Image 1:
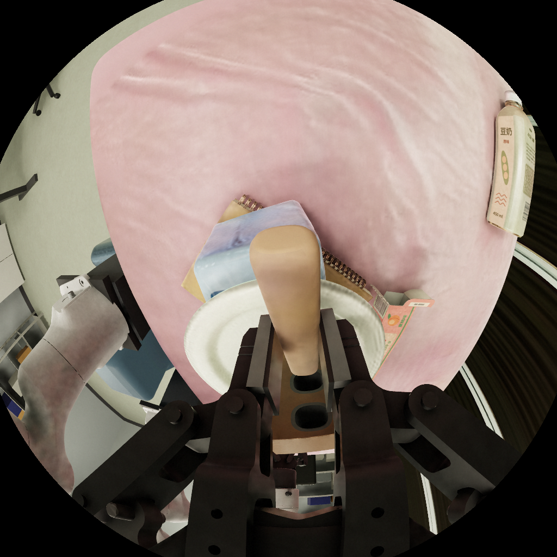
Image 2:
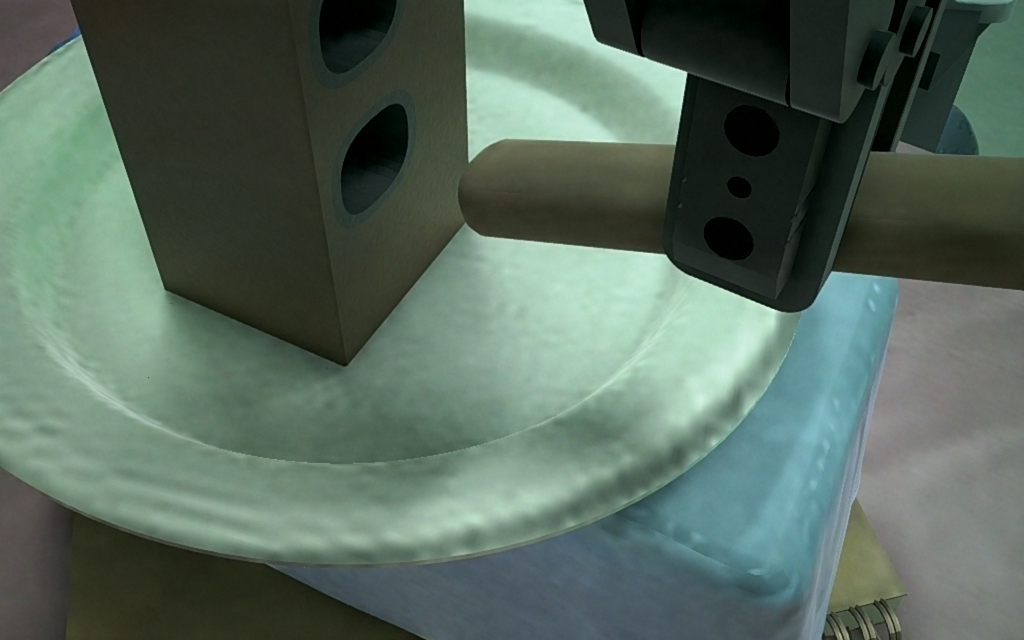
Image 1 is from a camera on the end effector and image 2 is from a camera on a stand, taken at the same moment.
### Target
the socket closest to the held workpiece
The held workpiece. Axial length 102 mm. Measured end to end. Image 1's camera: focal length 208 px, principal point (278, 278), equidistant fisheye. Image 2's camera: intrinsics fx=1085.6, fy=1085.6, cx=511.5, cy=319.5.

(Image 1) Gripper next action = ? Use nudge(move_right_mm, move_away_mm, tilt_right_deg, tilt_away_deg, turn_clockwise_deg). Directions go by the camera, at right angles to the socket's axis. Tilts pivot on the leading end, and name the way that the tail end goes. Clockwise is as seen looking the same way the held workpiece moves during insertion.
nudge(0.6, 2.2, -1, 20, 0)
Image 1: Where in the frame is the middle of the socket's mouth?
(308, 380)
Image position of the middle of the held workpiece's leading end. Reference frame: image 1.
(304, 366)
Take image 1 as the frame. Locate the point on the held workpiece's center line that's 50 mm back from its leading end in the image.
(298, 334)
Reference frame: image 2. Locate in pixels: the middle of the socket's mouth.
(376, 159)
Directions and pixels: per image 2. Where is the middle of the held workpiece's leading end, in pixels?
(487, 186)
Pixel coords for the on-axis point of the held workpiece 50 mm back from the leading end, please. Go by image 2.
(772, 205)
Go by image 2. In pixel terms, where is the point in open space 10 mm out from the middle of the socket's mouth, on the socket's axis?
(425, 176)
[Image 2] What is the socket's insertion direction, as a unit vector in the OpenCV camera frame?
[-0.89, -0.35, 0.31]
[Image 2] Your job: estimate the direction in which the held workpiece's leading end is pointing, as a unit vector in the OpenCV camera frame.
[-0.81, -0.12, 0.57]
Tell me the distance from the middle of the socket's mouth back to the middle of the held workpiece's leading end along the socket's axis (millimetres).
22.1 mm
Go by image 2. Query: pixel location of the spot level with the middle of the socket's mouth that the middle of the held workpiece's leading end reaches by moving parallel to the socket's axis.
(376, 147)
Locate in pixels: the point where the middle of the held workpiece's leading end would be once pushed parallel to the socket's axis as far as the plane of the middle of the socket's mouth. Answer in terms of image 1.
(307, 383)
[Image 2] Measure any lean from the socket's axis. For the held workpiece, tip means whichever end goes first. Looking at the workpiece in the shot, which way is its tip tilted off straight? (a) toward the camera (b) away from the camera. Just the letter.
b
